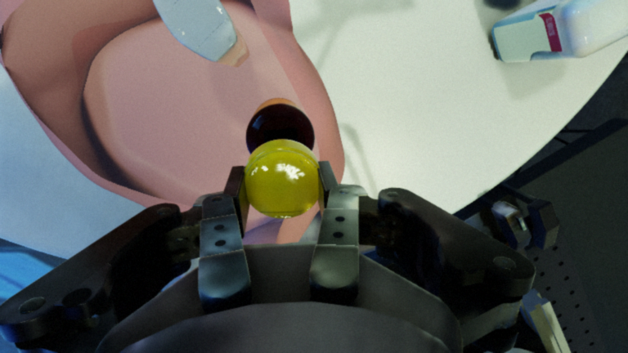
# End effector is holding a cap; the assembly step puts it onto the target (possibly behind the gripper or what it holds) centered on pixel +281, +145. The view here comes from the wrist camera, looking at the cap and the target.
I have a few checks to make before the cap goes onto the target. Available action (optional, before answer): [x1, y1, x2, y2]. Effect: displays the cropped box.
[210, 100, 350, 240]
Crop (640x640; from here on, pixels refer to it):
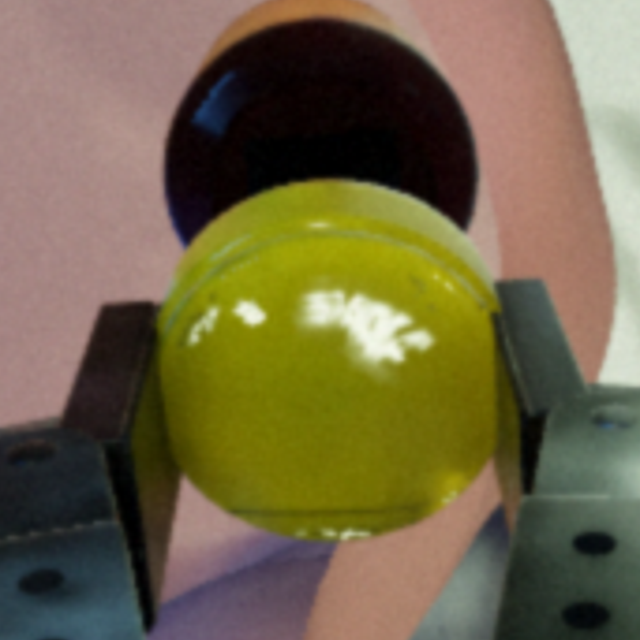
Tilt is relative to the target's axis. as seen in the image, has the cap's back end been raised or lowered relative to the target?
it's been lowered.
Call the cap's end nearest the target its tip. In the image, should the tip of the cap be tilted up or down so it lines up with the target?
down
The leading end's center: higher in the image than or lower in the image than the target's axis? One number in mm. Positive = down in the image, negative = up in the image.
8.3
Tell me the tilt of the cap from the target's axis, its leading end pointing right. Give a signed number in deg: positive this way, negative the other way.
2
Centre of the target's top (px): [326, 208]
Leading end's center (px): [333, 337]
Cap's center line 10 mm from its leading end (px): [333, 380]
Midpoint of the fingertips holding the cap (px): [333, 368]
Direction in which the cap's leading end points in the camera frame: [-0.08, -0.49, 0.87]
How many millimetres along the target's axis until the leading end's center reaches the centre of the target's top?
Can't tell exactly when looking along the axis: about 26 to 48 mm. A look from the side would help.
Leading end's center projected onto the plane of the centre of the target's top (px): [327, 266]
